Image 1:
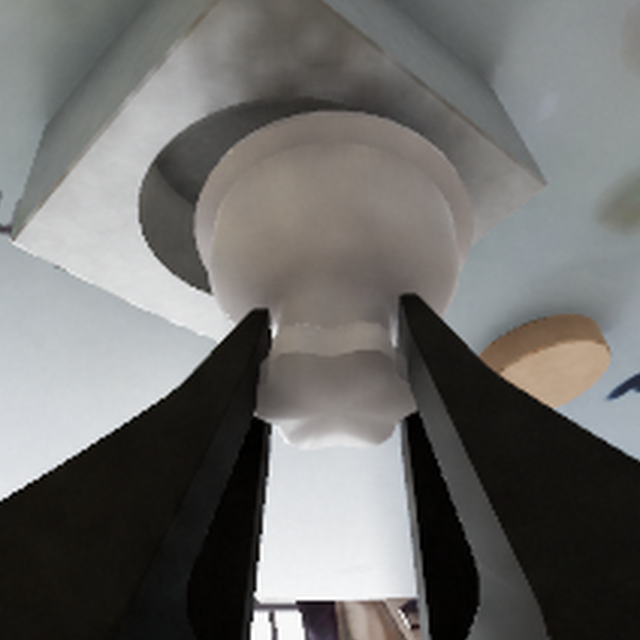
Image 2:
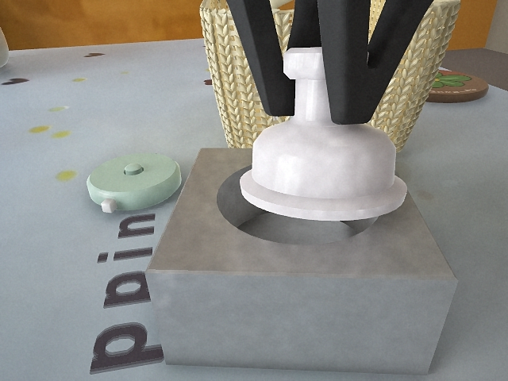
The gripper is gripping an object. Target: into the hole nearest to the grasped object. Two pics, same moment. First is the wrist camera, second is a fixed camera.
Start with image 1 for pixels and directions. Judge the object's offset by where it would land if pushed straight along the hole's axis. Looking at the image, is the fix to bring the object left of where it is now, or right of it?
The fix is to bring it left.
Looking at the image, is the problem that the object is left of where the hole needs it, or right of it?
It's right of it.
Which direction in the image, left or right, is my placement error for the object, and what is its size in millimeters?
Right, 9.5 mm
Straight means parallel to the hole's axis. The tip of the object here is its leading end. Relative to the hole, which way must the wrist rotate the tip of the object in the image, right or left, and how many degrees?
Left, 7 degrees
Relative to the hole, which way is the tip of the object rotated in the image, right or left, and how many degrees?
Right, 7 degrees
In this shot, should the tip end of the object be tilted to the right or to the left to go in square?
It should be tilted to the left.
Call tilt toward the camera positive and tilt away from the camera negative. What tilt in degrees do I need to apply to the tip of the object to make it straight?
+9°
